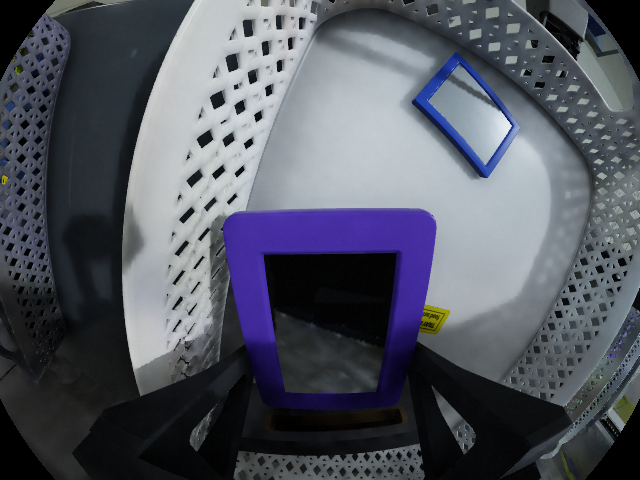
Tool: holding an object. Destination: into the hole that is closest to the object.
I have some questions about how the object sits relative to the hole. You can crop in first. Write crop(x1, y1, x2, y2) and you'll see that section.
crop(190, 130, 540, 480)
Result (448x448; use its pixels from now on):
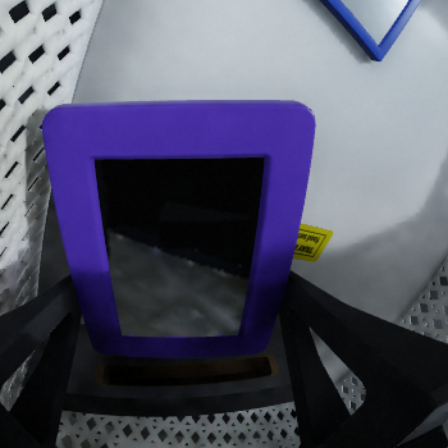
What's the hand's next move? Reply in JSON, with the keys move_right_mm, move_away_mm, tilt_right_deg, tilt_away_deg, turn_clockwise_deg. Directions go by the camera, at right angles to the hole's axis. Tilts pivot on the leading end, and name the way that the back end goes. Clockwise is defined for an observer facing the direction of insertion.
{"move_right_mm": 3.1, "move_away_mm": -1.8, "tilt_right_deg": -1, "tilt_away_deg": 1, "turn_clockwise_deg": -2}
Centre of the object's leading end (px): [179, 352]
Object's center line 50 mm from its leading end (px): [180, 271]
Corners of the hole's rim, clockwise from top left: [104, 364], [267, 355], [273, 374], [101, 384]
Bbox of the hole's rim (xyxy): [101, 355, 273, 384]
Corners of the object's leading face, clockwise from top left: [100, 342], [259, 341], [262, 354], [97, 355]
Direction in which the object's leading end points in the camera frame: [0.03, 0.95, 0.32]
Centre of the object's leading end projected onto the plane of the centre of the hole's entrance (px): [180, 371]
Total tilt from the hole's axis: 2°
